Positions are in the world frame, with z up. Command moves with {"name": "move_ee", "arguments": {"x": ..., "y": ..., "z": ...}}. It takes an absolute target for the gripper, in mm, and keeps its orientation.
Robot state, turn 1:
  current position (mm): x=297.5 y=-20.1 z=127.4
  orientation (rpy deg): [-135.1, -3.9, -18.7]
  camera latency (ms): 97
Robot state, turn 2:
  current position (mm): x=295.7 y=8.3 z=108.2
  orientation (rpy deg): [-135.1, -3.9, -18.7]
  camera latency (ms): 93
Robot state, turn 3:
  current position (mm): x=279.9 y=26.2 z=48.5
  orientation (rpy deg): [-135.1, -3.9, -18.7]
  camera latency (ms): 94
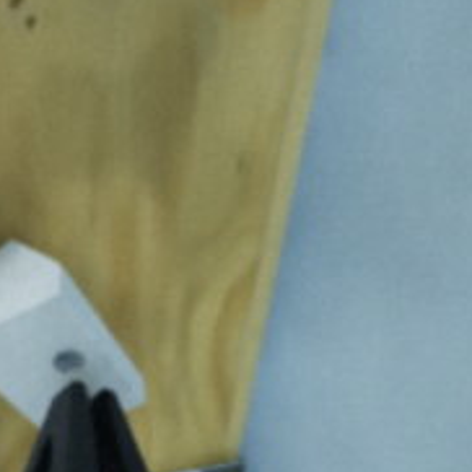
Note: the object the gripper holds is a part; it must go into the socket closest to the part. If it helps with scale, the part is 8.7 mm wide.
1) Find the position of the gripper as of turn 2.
x=295.7 y=8.3 z=108.2

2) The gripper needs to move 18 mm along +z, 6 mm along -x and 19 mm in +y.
{"name": "move_ee", "arguments": {"x": 273.9, "y": 45.2, "z": 66.5}}
